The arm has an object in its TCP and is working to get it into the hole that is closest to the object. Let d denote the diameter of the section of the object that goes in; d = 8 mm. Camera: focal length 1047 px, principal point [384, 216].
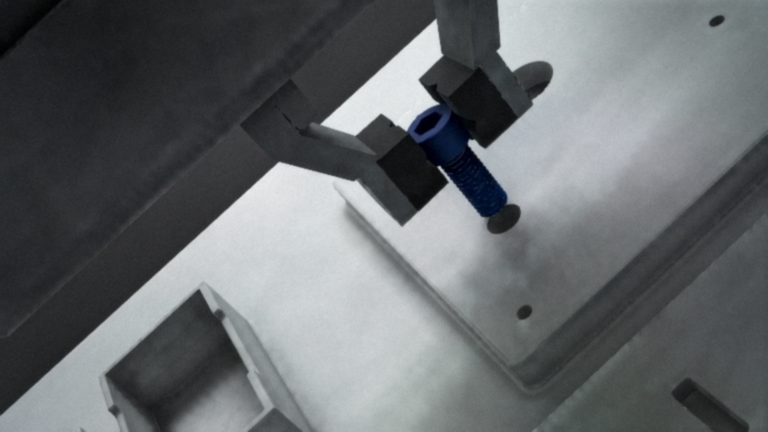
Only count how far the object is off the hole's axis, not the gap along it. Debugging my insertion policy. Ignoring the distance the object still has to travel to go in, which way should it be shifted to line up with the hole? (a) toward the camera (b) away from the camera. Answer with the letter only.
a
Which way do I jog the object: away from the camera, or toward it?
toward
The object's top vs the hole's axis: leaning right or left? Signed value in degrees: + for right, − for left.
-1
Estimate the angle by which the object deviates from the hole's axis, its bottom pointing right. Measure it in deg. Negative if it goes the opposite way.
+1
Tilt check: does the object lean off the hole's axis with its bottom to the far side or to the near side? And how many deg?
3° to the near side
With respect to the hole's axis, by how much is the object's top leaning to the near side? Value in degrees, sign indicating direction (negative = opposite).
-3
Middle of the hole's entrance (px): [503, 218]
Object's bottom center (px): [494, 205]
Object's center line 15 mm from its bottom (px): [459, 162]
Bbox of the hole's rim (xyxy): [487, 204, 520, 233]
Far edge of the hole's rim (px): [496, 209]
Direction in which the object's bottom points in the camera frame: [0.58, 0.65, 0.49]
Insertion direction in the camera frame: [0.56, 0.63, 0.54]
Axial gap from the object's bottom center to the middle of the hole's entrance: 2.2 mm
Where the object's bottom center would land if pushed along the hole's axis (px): [498, 211]
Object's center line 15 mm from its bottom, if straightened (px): [461, 163]
